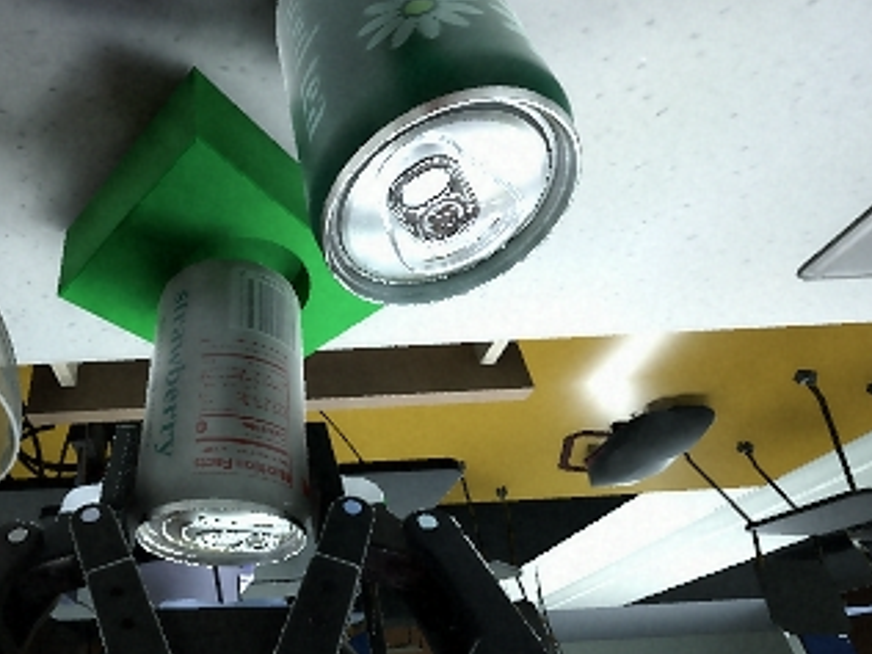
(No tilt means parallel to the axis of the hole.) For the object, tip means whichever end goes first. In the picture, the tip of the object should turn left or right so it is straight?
left

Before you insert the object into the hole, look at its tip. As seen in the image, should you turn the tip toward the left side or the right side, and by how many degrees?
The left side, 4 degrees

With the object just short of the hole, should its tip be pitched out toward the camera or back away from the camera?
Out toward the camera

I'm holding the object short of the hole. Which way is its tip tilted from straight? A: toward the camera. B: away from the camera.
B

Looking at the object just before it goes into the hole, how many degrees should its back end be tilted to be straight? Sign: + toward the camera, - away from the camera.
-2°

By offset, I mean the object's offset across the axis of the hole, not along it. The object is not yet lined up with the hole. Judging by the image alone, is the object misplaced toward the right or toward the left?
Toward the left

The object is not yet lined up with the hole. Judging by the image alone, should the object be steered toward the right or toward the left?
Toward the right
